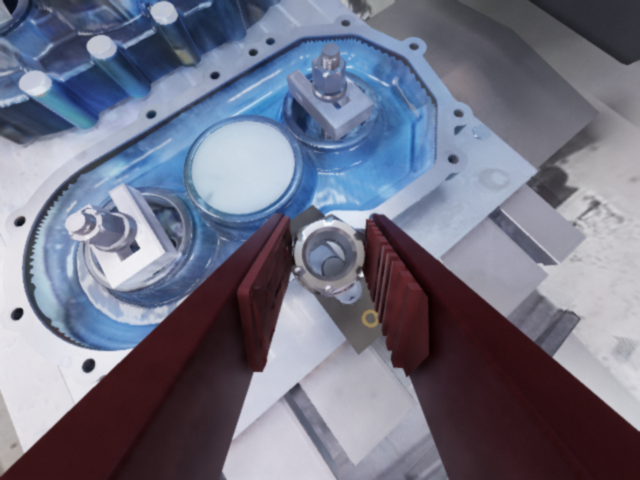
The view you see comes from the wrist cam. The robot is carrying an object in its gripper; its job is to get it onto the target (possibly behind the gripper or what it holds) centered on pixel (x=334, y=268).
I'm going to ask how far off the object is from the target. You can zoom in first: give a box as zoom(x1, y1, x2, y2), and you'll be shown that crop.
zoom(270, 200, 390, 320)
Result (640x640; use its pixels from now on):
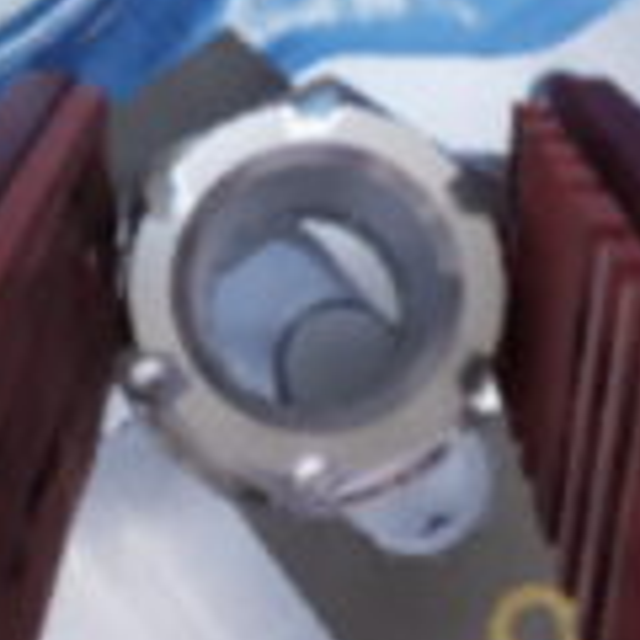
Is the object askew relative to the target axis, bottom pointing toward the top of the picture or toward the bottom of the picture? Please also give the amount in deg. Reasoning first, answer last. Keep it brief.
Bottom at [305, 312]
20 mm back along its center line: [313, 291]
If it were straight, that would be at [311, 272]
The difference has a component of 19.5 px toward the bottom of the picture
At about 15.44 px/mm, that's 19.5 / 15.44 = 1.3 mm
Its rear end leans asin(1.3 / 20) = 4° that way, so its bottom points toward the top of the picture
Answer: up, 4 degrees
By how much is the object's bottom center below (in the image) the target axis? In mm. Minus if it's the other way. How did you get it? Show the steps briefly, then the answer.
Bottom at [305, 312], target at [342, 365]
Gap along the axis ≈ 26.7 mm
Pushed straight on, it lands at [300, 345]
Its miss has a component of 19.9 px toward the top of the picture
Scale that way ≈ 9.45 px/mm
Offset = 19.9 / 9.45 = 2.1 mm
Answer: -2.1
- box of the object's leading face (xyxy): [111, 123, 499, 513]
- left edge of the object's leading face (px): [111, 313]
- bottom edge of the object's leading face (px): [306, 513]
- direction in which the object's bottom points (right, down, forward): [0.01, 0.16, 0.99]
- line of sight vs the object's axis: 4 degrees
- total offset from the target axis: 5.0 mm
